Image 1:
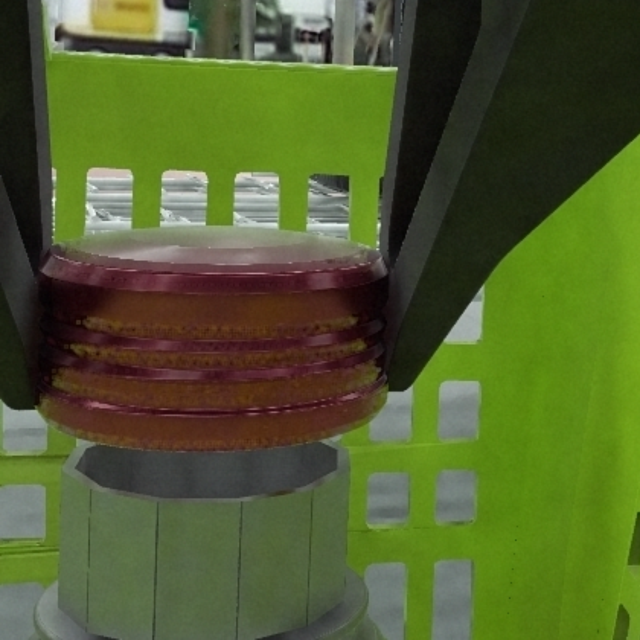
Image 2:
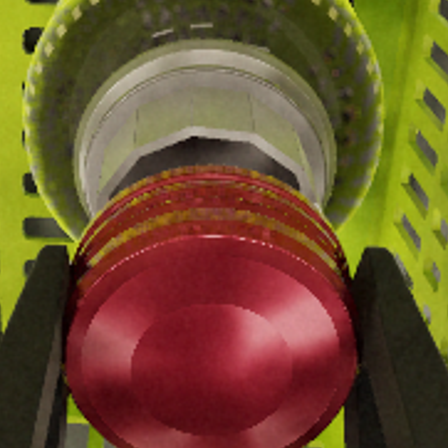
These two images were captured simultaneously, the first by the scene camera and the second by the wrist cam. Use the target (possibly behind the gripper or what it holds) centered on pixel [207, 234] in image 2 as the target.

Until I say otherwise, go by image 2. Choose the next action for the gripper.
Move the held cap 4.6 mm closer to the camera. Then guide it straight on.
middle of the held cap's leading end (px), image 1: (215, 409)
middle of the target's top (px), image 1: (210, 458)
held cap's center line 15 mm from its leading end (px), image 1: (219, 280)
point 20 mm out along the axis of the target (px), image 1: (216, 292)
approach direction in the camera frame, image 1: [-0.06, 0.99, 0.09]
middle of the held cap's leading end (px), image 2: (208, 287)
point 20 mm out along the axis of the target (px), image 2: (210, 309)
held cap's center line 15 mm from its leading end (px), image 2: (211, 349)
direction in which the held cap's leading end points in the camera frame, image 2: [-0.11, -0.54, 0.84]
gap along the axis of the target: 7.1 mm
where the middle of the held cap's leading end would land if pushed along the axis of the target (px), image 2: (207, 262)
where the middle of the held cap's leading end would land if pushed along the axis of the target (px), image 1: (213, 469)
